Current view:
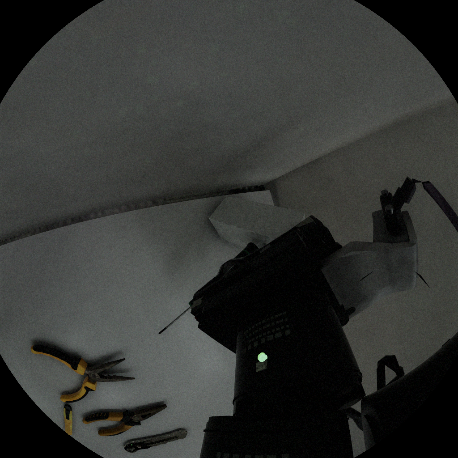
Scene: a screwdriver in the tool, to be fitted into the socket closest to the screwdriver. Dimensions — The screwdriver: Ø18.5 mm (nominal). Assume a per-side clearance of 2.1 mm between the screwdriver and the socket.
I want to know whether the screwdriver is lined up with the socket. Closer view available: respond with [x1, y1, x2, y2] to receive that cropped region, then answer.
[210, 180, 310, 280]
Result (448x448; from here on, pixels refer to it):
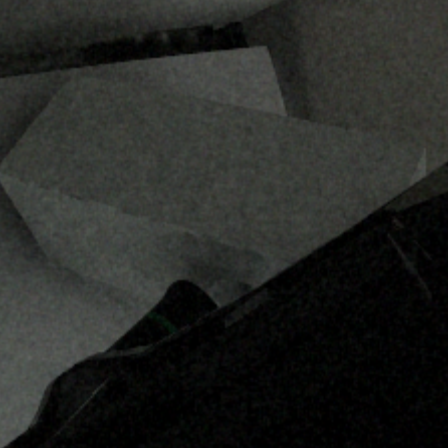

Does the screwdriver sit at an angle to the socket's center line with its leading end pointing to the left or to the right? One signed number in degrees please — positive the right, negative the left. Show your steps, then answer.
Leading end at [202, 303]
10 mm back along its center line: [176, 328]
If it were straight, that would be at [184, 334]
The difference has a component of 9.5 px to the left
At about 3.9 px/mm, that's 9.5 / 3.9 = 2.4 mm
Its back end leans asin(2.4 / 10) = 14° that way, so its leading end points to the right
=> 14

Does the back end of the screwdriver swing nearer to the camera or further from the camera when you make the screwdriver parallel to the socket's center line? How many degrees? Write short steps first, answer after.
Leading end at [202, 303]
10 mm back along its center line: [176, 328]
If it were straight, that would be at [184, 334]
The difference has a component of 0.3 px further from the camera
At about 1.36 px/mm, that's 0.3 / 1.36 = 0.2 mm
Its back end leans asin(0.2 / 10) = 1° that way, so its leading end points nearer to the camera
=> Nearer, 1 degree
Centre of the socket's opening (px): [249, 306]
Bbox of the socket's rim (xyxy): [211, 279, 288, 331]
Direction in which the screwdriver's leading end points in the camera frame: [0.72, -0.62, 0.31]
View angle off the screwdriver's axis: 70 degrees
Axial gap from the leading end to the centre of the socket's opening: 5.6 mm
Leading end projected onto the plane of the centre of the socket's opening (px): [212, 286]
